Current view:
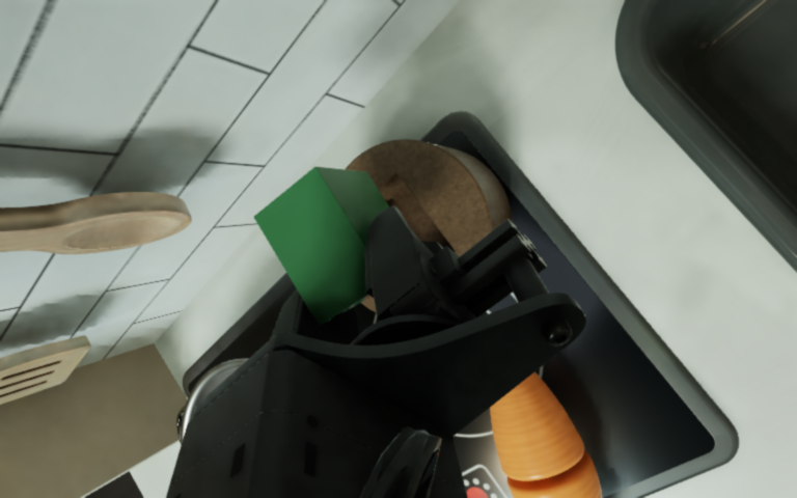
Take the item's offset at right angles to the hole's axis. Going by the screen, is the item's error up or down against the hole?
The error is up on the screen.

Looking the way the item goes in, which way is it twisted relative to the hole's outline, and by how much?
Clockwise, 6°

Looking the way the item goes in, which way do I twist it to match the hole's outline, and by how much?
Counterclockwise, 6°

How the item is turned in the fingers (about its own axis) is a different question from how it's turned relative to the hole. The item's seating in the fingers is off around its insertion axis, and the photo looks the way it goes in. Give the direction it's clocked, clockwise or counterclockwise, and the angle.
clockwise, 7°

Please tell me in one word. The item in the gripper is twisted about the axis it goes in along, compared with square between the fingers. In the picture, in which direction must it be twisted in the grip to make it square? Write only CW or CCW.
CCW

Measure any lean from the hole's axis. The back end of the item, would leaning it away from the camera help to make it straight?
Yes
